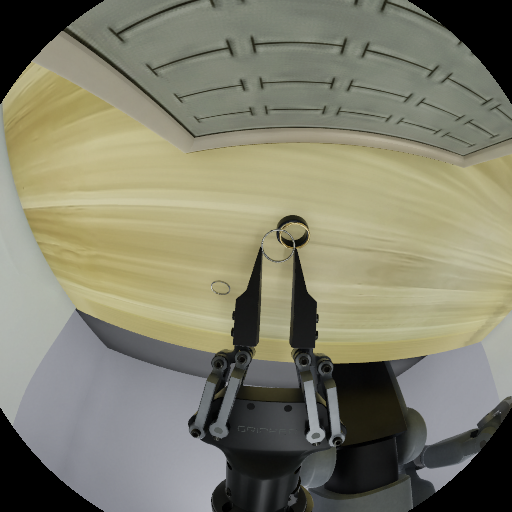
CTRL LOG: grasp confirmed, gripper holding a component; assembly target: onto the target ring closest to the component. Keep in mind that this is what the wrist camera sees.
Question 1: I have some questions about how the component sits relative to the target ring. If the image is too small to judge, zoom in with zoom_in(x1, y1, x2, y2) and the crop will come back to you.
zoom_in(230, 190, 330, 290)
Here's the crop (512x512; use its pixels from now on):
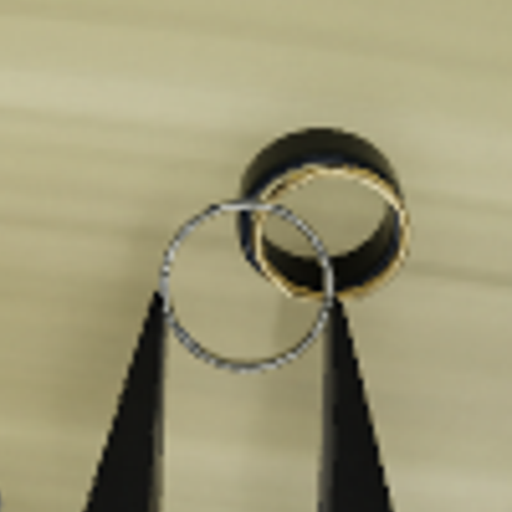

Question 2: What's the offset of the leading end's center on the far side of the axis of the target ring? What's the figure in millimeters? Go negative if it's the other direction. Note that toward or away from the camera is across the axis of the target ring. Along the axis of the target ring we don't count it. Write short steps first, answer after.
Leading end at x=246, y=284, target ring at x=332, y=240
Gap along the axis ≈ 14.0 mm
Pushed straight on, it lands at x=246, y=223
Its miss has a component of 22.1 px toward the camera
Scale that way ≈ 6.36 px/mm
Offset = 22.1 / 6.36 = 3.5 mm
Answer: -3.5

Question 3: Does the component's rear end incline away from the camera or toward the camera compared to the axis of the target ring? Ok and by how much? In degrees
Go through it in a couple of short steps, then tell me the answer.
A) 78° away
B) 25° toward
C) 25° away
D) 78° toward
If it were straight, the component would be seen about 35° from end-on
It's seen about 10° from end-on
Its rear end leans 35 - 10 = 25° toward the camera, so its leading end points away from the camera
Answer: B

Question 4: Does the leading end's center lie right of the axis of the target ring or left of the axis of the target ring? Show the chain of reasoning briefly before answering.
Leading end at x=246, y=284, target ring at x=332, y=240
Gap along the axis ≈ 14.0 mm
Pushed straight on, it lands at x=246, y=223
Its miss has a component of 84.8 px left
Scale that way ≈ 7.5 px/mm
Offset = 84.8 / 7.5 = 11.3 mm
Answer: Left

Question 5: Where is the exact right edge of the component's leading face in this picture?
x=332, y=278

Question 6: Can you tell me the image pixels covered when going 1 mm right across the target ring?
7.4
